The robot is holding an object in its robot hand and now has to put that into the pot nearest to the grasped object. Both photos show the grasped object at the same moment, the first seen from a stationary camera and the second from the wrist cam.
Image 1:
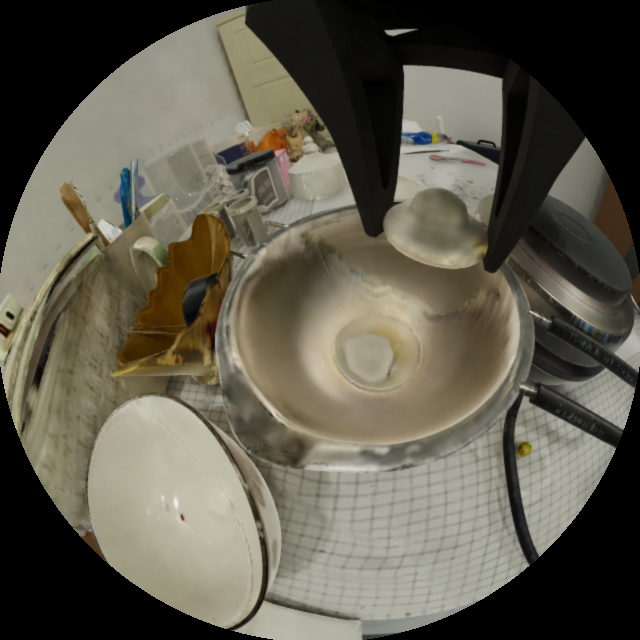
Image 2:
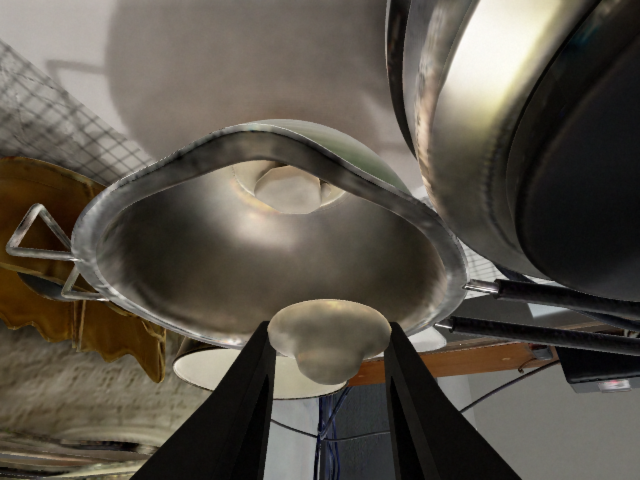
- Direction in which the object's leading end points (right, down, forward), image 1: [0.17, 0.60, 0.79]
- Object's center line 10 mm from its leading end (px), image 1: (439, 211)

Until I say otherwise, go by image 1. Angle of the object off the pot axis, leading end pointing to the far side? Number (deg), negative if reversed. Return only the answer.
-1.1
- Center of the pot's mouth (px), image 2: (278, 292)
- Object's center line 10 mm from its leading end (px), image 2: (329, 356)
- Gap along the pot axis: 16 mm
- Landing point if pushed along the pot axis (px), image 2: (330, 277)
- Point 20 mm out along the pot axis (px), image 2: (271, 348)
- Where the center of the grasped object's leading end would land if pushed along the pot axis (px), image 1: (429, 272)

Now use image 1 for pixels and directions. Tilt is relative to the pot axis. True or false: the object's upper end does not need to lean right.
true
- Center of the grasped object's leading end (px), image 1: (435, 237)
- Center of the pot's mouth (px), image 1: (374, 278)

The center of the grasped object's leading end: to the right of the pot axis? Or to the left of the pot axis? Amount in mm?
21 mm right
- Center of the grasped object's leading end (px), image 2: (329, 323)

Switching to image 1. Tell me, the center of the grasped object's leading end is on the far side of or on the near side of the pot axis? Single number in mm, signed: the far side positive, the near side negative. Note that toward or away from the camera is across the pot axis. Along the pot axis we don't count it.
7

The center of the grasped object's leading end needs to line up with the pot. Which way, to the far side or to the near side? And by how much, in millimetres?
7 mm to the near side
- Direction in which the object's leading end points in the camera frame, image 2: [0.02, -0.80, 0.59]

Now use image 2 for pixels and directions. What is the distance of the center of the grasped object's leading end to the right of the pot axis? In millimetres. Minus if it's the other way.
17
